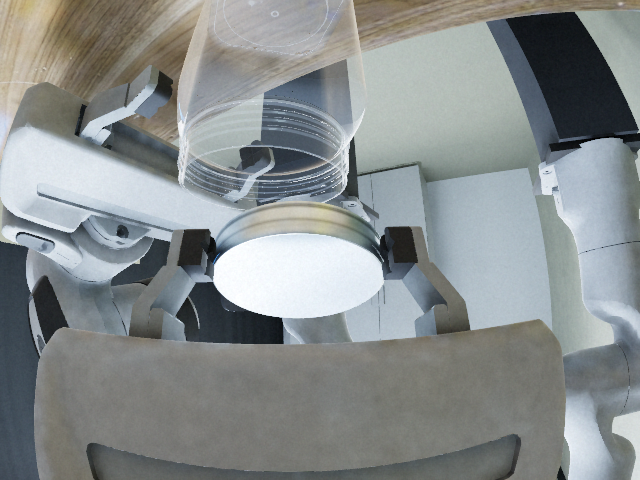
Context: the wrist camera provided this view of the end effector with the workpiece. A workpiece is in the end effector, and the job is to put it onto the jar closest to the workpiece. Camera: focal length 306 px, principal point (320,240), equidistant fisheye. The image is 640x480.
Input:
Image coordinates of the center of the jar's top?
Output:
(262,186)
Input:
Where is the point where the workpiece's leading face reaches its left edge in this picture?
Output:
(215,256)
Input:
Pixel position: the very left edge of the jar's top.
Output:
(181,187)
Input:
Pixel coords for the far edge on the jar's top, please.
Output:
(266,211)
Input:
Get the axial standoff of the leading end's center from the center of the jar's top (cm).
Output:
3.00 cm
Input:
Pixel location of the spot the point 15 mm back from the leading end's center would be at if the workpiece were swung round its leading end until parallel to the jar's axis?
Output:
(298,289)
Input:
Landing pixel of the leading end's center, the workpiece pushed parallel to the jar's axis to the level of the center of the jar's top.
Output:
(297,201)
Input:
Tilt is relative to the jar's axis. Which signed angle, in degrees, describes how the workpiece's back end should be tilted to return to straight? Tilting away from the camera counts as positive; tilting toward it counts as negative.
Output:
+25°
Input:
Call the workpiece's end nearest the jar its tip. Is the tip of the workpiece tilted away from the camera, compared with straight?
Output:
Yes
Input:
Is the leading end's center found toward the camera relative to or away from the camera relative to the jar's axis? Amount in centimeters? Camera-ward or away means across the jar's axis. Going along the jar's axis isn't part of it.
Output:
Away, 2.10 cm
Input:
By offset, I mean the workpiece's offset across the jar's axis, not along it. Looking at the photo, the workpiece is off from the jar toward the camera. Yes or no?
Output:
No
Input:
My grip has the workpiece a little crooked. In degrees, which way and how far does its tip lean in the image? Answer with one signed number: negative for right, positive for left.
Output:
-2°
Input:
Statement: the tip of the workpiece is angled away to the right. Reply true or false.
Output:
true
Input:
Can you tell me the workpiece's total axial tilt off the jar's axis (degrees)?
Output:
25°
